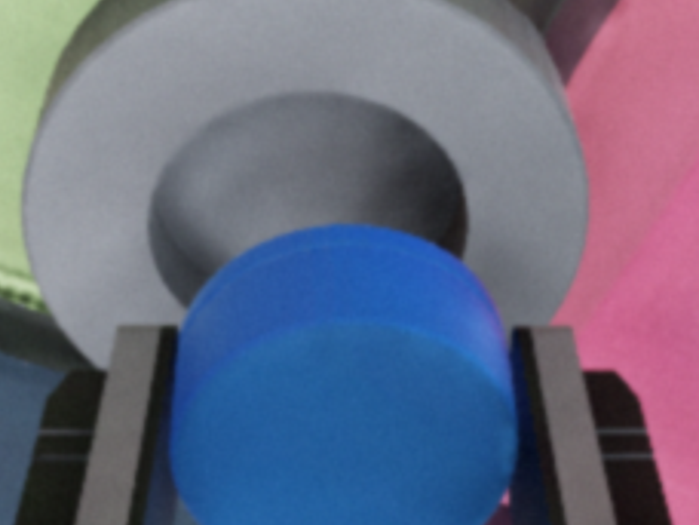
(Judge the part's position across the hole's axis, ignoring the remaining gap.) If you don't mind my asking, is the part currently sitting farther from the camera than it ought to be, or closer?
farther
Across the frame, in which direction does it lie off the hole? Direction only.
right
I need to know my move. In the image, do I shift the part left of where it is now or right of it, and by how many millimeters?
Left of it, 3.9 mm
